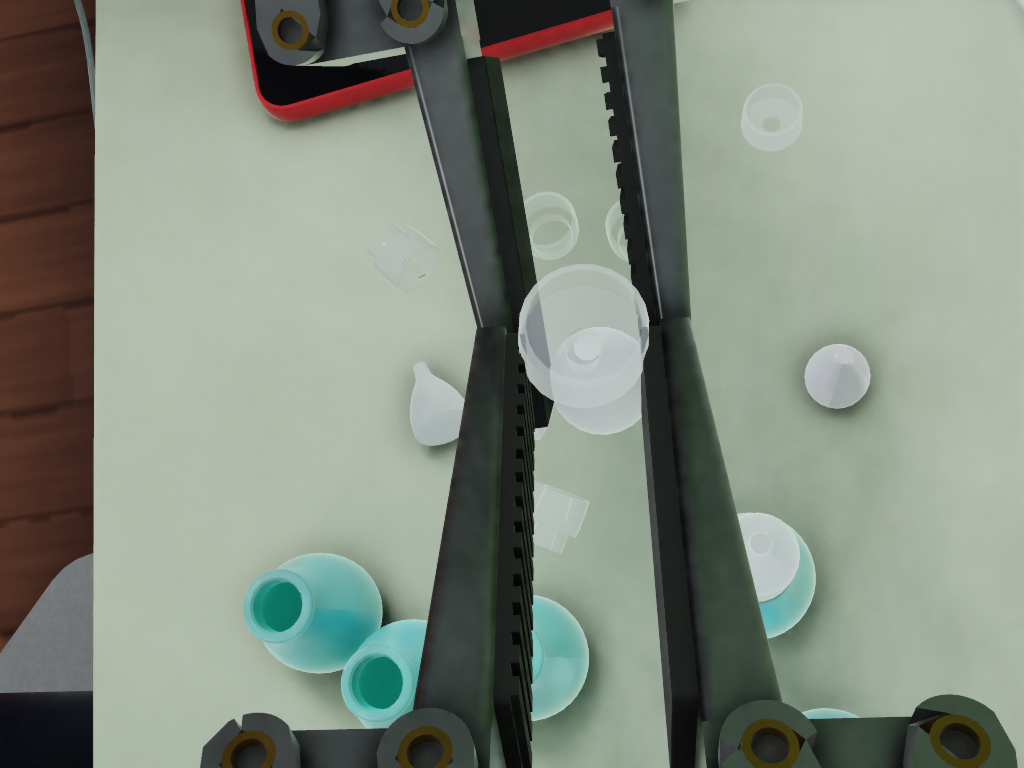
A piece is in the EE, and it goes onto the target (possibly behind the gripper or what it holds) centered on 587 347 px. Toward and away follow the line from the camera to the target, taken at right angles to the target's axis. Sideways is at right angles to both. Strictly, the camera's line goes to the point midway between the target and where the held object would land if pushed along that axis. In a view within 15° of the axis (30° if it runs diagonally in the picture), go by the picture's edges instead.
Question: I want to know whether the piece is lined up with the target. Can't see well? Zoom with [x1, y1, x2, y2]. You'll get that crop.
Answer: [530, 330, 650, 450]
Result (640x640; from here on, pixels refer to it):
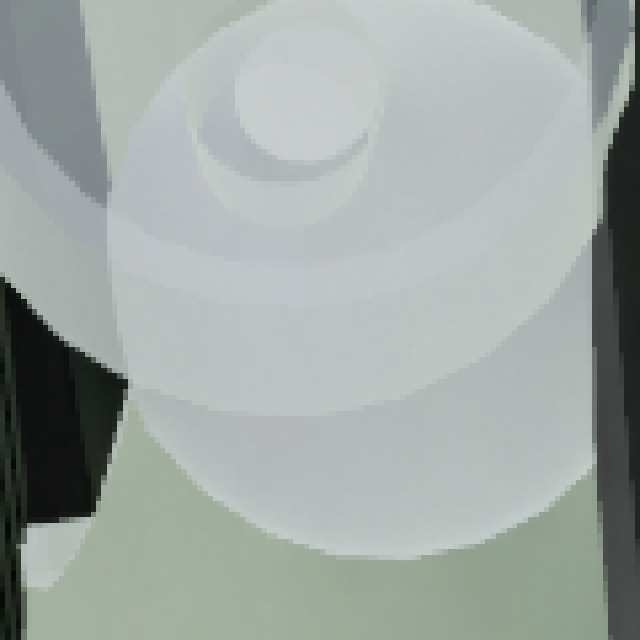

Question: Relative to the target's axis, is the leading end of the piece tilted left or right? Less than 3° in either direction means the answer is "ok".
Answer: Left

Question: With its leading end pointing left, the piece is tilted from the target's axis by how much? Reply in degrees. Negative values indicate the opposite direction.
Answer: 7

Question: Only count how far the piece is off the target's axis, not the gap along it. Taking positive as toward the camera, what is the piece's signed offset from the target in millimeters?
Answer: +3.8 mm

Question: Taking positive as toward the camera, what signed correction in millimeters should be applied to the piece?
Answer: -3.8 mm
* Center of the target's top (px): (307, 92)
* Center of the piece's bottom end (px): (283, 145)
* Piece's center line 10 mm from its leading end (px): (285, 45)
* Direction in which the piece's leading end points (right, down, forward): [0.05, 0.26, 0.96]
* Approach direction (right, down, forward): [0.18, 0.25, 0.95]
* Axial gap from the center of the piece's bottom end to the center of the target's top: 8.2 mm
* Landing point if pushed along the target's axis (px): (313, 215)
